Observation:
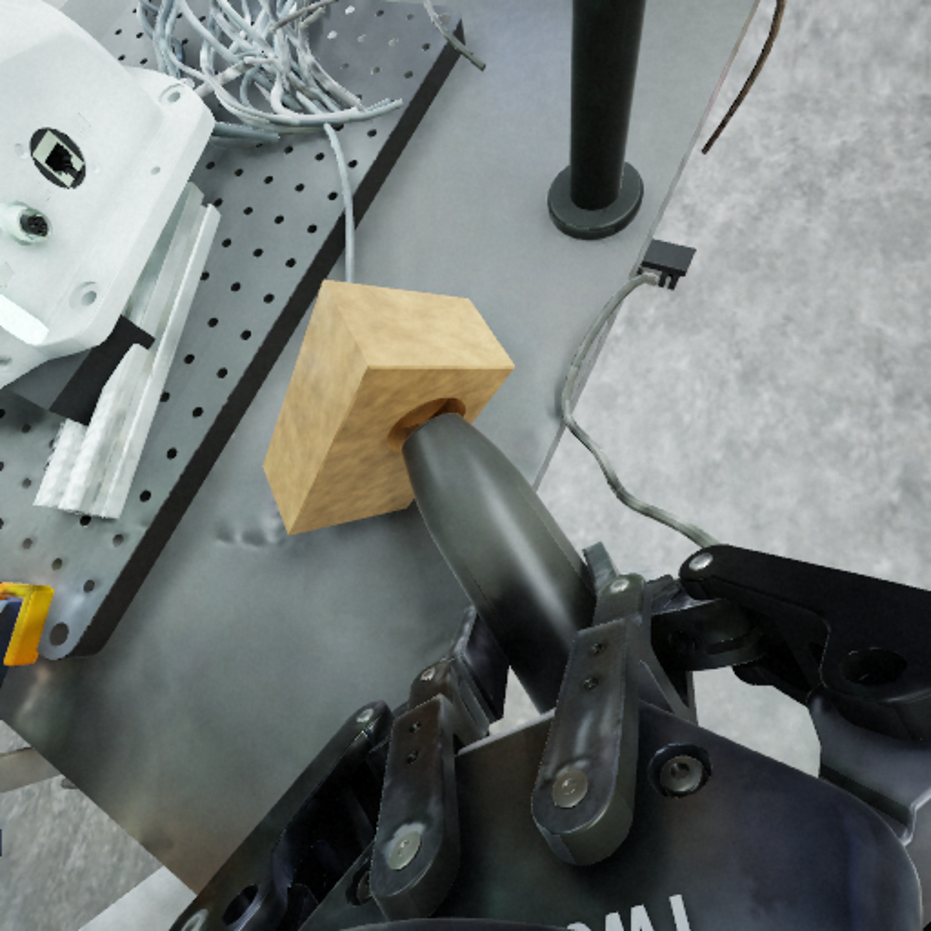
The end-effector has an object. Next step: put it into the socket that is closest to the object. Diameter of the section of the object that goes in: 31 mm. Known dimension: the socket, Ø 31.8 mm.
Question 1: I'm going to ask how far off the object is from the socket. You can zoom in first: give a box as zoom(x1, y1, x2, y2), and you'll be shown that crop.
zoom(270, 230, 700, 660)
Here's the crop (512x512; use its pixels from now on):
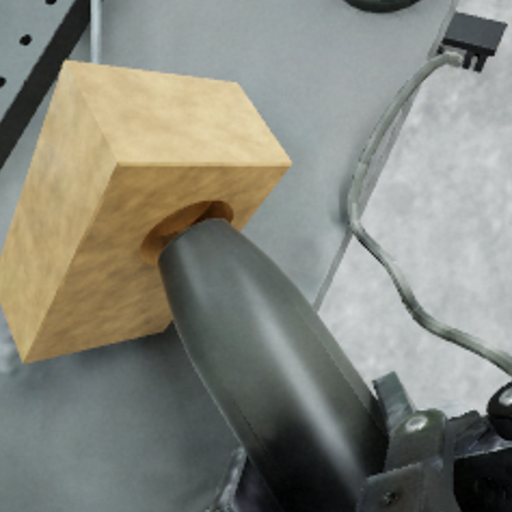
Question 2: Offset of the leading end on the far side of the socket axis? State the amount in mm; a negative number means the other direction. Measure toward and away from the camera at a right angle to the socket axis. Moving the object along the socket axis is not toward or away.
-0.6
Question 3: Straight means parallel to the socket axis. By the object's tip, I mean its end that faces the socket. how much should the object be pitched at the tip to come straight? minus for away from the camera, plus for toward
-9°
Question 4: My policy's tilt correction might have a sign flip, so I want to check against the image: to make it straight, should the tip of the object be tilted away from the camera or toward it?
The tip should be tilted away from the camera.
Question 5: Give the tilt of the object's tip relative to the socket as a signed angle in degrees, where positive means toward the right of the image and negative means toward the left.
-4°
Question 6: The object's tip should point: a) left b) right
b
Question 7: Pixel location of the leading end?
x=190, y=240
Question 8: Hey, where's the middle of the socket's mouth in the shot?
x=187, y=234
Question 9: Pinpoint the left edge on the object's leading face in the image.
x=155, y=262
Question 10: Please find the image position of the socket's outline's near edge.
x=175, y=211
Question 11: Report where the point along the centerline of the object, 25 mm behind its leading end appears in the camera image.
x=234, y=307
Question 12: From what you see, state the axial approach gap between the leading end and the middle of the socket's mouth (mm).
2.5
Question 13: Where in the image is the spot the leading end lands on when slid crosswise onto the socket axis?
x=191, y=240
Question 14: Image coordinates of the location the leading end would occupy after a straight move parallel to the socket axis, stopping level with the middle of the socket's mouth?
x=186, y=234
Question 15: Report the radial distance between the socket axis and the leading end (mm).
0.7
